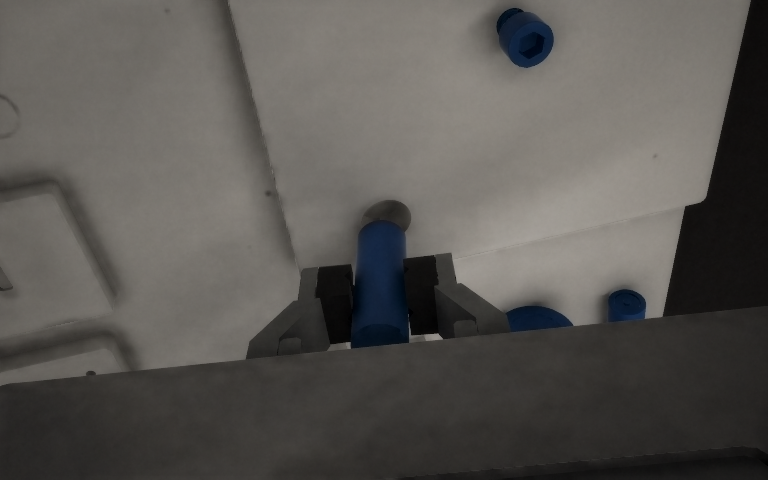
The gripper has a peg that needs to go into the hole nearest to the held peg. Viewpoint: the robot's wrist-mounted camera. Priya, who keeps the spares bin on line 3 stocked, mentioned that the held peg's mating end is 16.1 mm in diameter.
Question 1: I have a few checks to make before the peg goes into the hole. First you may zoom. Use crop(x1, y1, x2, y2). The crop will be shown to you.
crop(300, 170, 510, 380)
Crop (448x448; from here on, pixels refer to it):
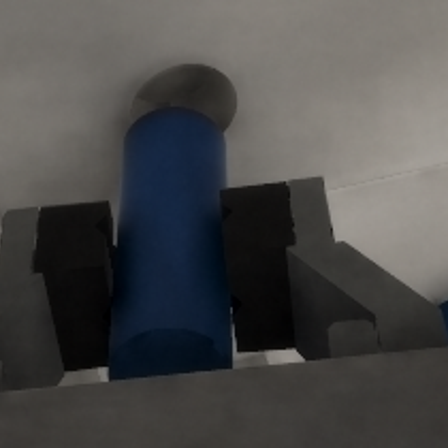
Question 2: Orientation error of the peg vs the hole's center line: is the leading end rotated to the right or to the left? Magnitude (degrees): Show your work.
Leading end at (174, 147)
30 mm back along its center line: (173, 273)
If it were straight, that would be at (219, 277)
The difference has a component of 41.9 px to the left
At about 7.2 px/mm, that's 41.9 / 7.2 = 5.8 mm
Its back end leans asin(5.8 / 30) = 11° that way, so its leading end points to the right
Answer: 11° right
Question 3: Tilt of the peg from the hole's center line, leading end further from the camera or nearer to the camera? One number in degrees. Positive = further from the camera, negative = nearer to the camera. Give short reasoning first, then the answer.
If it were straight, the peg would be seen about 40° from end-on
It's seen about 35° from end-on
Its back end leans 40 - 35 = 5° nearer to the camera, so its leading end points further from the camera
Answer: 5
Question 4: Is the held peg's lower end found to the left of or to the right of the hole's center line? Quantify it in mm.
3.4 mm left
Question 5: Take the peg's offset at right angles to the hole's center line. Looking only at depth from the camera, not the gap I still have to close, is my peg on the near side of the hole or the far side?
It's on the far side.
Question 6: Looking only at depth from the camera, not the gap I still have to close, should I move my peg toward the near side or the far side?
Toward the near side.
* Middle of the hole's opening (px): (184, 109)
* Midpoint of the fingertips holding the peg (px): (170, 225)
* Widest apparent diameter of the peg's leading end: 103 px
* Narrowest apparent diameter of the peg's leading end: 84 px
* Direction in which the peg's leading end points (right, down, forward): [0.01, -0.58, 0.82]
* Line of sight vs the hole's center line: 38°
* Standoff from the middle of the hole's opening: 3.5 mm
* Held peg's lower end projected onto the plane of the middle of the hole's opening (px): (170, 134)
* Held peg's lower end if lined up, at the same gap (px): (189, 122)
